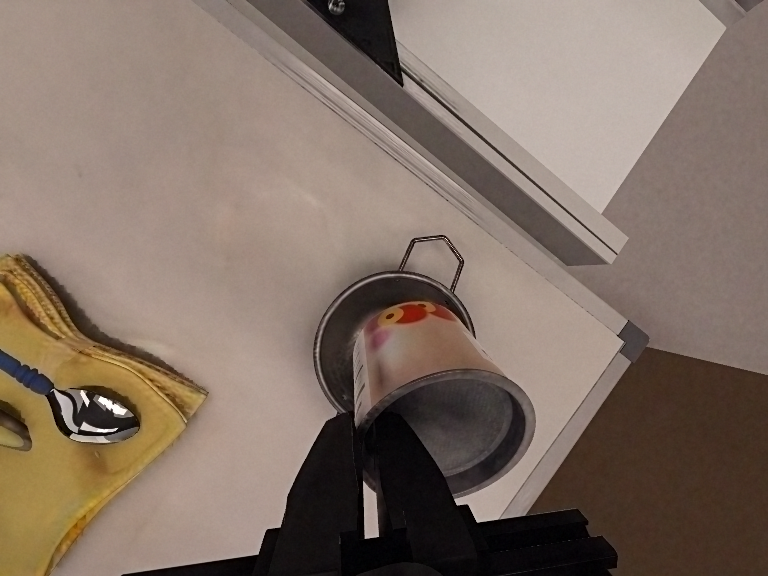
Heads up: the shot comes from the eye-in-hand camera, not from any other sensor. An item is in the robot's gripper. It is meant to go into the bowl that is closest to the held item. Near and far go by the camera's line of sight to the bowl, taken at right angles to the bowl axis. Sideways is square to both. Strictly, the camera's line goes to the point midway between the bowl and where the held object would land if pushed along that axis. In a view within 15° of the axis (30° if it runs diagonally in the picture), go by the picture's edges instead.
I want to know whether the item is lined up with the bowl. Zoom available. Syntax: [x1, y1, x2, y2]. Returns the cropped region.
[250, 160, 570, 480]
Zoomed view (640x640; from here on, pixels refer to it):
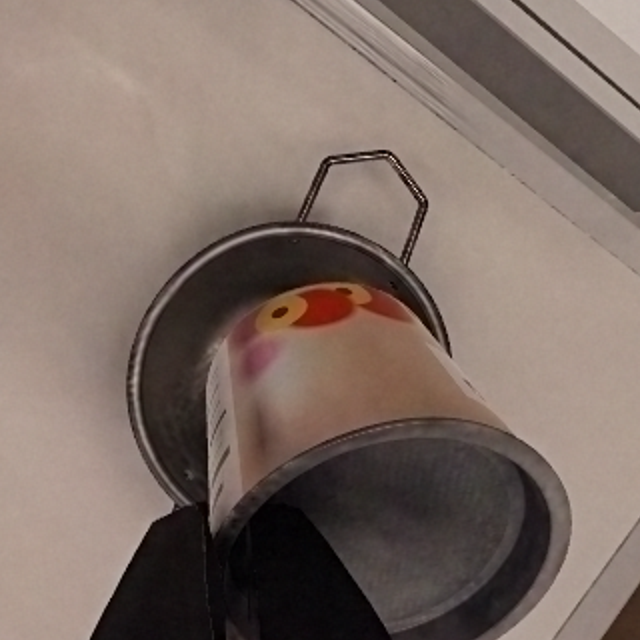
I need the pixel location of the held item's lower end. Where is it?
(322, 386)
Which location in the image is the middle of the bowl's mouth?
(294, 386)
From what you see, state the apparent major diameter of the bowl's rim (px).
303 px
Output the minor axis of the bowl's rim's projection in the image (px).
291 px
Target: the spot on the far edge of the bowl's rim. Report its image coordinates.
(365, 514)
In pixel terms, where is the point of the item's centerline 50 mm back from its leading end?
(382, 546)
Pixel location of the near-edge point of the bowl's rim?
(220, 252)
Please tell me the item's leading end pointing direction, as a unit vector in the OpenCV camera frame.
[-0.13, -0.37, 0.92]
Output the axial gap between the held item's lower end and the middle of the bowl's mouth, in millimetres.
13 mm
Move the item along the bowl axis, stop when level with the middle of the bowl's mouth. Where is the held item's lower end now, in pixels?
(314, 374)
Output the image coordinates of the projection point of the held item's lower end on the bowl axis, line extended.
(300, 399)
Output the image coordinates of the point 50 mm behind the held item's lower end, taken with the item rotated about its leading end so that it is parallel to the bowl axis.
(372, 462)
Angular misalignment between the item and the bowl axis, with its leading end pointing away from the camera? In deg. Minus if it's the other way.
-19
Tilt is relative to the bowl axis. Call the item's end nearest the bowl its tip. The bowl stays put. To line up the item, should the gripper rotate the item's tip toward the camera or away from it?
Rotate the tip 19° away from the camera.
